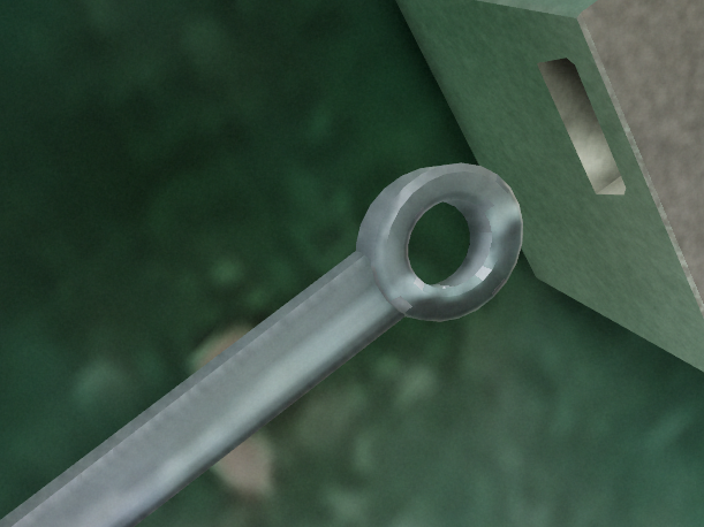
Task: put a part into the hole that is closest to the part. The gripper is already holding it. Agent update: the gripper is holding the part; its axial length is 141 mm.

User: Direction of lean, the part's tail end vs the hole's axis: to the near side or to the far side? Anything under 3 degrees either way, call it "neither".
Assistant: neither

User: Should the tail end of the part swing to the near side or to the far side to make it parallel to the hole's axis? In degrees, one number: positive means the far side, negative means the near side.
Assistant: -1.3

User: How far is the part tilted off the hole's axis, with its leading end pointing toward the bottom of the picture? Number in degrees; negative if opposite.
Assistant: -0.9

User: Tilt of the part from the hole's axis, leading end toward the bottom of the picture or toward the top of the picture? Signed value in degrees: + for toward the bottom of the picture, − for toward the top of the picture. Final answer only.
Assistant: -0.9

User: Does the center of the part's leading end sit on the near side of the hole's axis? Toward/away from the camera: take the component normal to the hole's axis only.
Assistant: Yes

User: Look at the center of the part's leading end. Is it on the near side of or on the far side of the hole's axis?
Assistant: Near side
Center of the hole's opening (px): (584, 131)
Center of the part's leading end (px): (505, 194)
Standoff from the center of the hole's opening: 13.8 mm
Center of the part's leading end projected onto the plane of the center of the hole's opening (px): (603, 122)
